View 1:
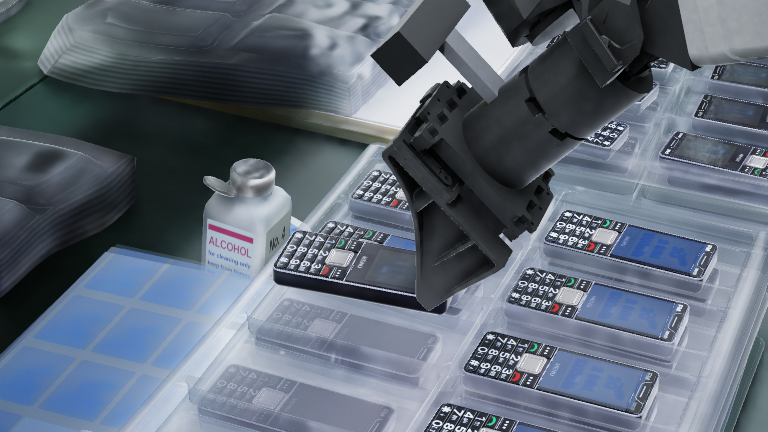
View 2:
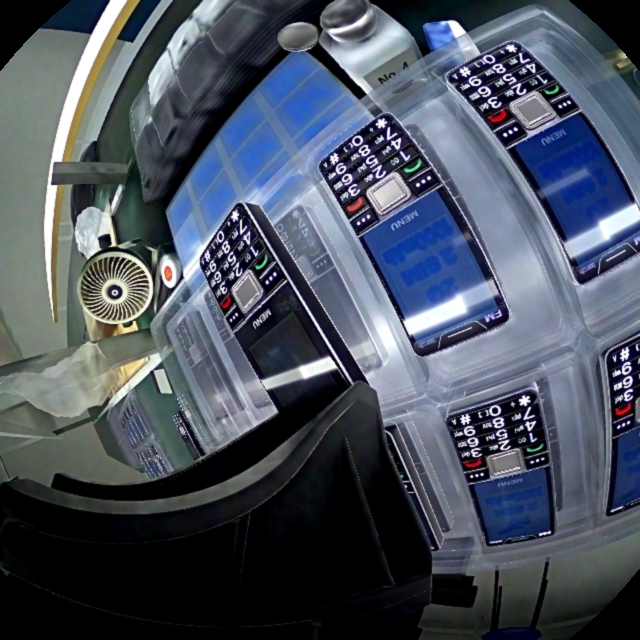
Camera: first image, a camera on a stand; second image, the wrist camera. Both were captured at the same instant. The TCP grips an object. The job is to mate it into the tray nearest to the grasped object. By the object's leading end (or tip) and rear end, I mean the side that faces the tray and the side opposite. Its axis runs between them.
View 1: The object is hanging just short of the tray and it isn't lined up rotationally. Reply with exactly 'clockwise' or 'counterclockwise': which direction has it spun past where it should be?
counterclockwise
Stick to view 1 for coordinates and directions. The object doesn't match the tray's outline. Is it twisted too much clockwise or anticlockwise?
anticlockwise
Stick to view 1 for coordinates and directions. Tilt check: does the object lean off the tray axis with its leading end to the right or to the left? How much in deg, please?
0 deg
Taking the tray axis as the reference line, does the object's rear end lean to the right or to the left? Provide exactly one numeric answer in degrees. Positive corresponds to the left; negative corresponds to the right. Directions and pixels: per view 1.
0
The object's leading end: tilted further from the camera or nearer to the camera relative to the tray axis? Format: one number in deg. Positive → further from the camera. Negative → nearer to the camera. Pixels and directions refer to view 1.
1
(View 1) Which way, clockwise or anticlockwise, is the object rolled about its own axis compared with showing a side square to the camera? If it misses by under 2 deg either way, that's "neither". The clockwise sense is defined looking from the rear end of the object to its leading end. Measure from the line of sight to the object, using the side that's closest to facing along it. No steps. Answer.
Clockwise
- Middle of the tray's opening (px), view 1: (365, 307)
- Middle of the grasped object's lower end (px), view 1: (367, 281)
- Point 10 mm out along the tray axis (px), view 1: (366, 294)
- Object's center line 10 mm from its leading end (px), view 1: (367, 268)
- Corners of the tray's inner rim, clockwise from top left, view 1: (292, 253), (488, 300), (446, 367), (240, 314)
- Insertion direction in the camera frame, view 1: [-0.03, 0.86, 0.51]
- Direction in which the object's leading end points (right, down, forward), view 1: [-0.04, 0.85, 0.52]
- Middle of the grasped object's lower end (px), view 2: (285, 319)
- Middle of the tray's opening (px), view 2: (307, 311)
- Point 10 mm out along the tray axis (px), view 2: (296, 315)
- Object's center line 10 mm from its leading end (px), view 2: (271, 323)
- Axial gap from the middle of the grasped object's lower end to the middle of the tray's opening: 20 mm
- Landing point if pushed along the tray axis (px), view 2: (308, 312)
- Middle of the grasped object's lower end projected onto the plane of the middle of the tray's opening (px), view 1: (366, 307)
